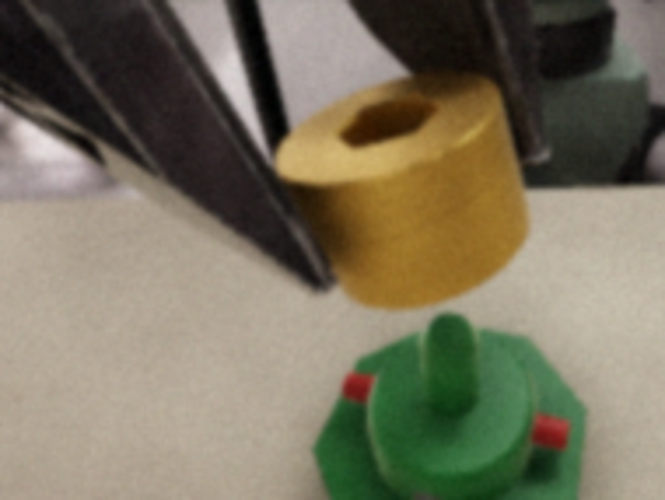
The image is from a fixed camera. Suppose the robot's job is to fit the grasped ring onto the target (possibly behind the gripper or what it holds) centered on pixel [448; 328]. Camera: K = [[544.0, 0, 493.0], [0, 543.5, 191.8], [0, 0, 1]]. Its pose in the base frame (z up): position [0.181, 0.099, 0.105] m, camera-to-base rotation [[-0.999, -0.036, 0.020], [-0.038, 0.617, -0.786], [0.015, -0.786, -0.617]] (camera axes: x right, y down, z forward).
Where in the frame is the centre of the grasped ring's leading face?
(431, 236)
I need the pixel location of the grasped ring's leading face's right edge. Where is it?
(529, 209)
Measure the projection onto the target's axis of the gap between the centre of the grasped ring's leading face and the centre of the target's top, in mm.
17 mm
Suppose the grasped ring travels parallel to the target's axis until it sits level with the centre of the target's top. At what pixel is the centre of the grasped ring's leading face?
(438, 318)
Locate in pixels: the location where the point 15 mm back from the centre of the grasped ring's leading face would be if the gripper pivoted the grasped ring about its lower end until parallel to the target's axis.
(424, 137)
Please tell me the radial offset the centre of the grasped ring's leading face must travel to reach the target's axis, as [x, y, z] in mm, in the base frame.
[-1.8, 1.6, 0.0]
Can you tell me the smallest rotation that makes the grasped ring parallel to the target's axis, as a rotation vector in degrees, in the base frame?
[-4, -15, 0]
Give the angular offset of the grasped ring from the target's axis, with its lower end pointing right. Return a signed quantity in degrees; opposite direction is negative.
14
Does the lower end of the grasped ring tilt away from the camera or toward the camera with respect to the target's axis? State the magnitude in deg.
toward, 7°
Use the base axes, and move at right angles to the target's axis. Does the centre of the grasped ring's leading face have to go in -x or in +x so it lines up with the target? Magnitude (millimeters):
-x, 2 mm
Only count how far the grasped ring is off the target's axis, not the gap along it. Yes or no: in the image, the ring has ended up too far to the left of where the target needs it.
Yes
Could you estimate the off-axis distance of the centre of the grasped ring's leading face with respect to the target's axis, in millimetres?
2 mm
